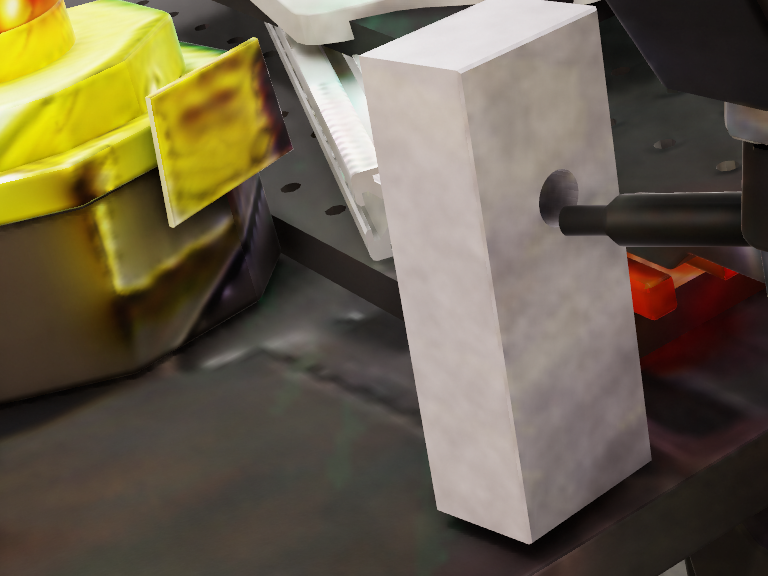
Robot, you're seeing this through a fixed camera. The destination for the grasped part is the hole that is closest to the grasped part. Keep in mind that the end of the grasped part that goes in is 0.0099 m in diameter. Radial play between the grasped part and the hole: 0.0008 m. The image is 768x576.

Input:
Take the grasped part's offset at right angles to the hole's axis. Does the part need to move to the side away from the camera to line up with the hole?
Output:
Yes
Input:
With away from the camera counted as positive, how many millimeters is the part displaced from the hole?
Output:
-1 mm
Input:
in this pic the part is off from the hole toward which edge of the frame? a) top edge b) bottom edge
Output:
b
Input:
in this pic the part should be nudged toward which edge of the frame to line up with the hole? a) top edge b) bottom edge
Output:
a
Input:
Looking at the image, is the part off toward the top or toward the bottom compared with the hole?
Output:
It's off toward the bottom of the image.
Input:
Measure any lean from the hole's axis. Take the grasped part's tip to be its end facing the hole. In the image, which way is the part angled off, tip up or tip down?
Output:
Tip down
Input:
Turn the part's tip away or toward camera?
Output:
away
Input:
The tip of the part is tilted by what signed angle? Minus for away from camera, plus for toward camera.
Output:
+3.1°
